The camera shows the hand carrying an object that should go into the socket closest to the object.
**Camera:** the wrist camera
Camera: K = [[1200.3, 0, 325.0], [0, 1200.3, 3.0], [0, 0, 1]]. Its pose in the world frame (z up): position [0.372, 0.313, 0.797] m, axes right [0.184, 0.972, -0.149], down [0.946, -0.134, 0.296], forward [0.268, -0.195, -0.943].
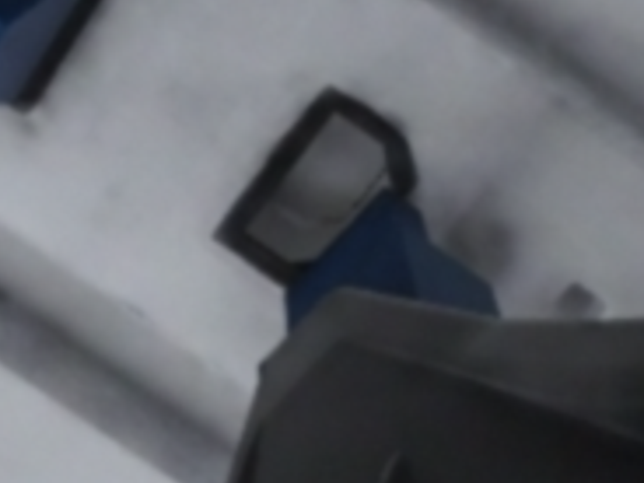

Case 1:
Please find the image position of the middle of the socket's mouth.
(324, 199)
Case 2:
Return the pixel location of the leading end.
(361, 259)
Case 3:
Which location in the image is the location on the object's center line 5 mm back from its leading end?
(366, 287)
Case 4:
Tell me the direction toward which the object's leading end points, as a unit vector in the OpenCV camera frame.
[-0.07, -0.36, 0.93]
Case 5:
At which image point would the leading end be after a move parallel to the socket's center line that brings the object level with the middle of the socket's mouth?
(363, 252)
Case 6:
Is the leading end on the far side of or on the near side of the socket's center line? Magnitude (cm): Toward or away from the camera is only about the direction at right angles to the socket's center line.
far side, 0.5 cm
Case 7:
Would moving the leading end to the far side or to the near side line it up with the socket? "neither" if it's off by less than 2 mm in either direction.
near side
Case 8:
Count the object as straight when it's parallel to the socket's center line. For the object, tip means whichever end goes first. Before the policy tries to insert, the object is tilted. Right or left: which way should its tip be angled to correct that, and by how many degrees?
Right, 13 degrees
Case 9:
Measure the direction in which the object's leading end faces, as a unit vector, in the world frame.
[-0.11, -0.20, -0.97]
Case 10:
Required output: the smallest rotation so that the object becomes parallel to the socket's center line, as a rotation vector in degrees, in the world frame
[12, -6, 0]
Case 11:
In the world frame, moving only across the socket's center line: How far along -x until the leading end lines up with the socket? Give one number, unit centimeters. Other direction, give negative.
0.7
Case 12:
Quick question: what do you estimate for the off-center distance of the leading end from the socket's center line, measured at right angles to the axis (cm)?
0.7 cm
